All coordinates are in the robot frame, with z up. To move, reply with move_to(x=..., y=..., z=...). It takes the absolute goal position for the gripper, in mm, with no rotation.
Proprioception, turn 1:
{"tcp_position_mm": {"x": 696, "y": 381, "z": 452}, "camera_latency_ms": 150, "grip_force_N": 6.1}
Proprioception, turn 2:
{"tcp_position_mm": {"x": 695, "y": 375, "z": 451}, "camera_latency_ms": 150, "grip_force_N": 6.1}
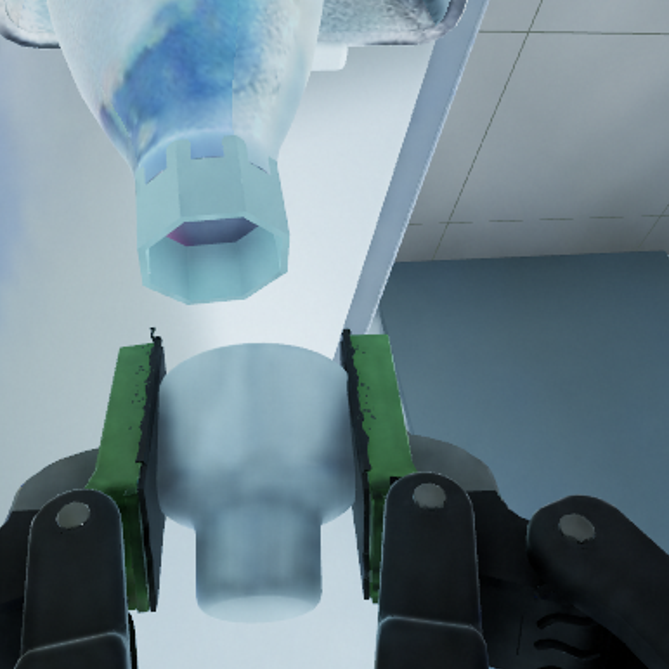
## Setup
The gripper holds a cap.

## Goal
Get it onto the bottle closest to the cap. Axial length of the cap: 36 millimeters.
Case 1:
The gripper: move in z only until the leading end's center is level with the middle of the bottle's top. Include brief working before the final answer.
Now at {"x": 695, "y": 375, "z": 451}
Move by {"x": 0, "y": 0, "z": -19}
x: 695 + 0 = 695
y: 375 + 0 = 375
z: 451 - 19 = 432
=> move_to(x=695, y=375, z=432)

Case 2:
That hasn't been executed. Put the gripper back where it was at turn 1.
move_to(x=696, y=381, z=452)

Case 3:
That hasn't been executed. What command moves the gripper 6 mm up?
move_to(x=695, y=375, z=457)
